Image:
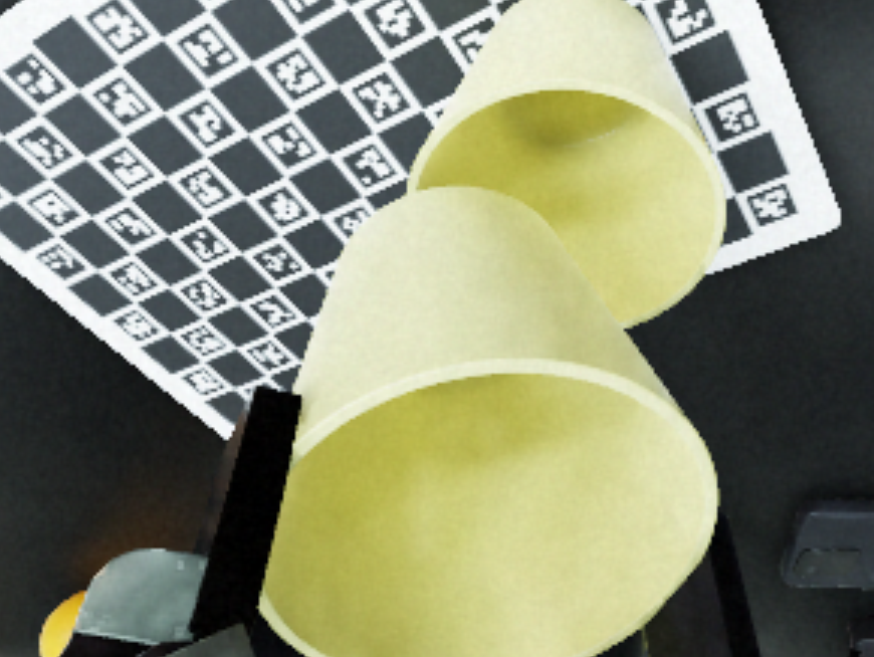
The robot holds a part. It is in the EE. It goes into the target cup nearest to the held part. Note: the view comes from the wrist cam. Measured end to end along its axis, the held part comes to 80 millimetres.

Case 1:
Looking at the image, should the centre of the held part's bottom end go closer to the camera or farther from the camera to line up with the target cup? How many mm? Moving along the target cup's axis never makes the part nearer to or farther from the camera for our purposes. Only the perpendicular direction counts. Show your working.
Leading end at x=453, y=288, target cup at x=564, y=224
Gap along the axis ≈ 8.9 mm
Pushed straight in, it lands at x=458, y=265
Its miss has a component of 53.8 px farther from the camera
Scale that way ≈ 3.09 px/mm
Offset = 53.8 / 3.09 = 17.4 mm
Answer: 17.4 mm closer
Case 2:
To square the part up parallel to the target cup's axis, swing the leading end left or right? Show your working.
Leading end at x=453, y=288
50 mm back along its center line: x=473, y=424
If it were straight, that would be at x=419, y=454
The difference has a component of 50.8 px right
At about 5.04 px/mm, that's 50.8 / 5.04 = 10.1 mm
Its rear end leans asin(10.1 / 50) = 12° that way, so its leading end points left
Answer: Right
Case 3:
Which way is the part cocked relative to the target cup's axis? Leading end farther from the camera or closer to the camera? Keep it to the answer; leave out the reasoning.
Farther
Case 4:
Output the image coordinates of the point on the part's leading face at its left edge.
x=334, y=285
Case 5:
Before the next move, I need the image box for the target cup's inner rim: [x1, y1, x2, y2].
[415, 90, 715, 331]
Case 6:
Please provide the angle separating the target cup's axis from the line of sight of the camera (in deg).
37
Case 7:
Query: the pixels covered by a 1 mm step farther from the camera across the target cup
3.3
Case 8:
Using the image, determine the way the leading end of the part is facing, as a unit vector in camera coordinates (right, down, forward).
[-0.17, -0.51, 0.84]
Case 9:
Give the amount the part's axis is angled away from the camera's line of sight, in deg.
33
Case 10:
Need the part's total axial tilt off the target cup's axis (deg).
16
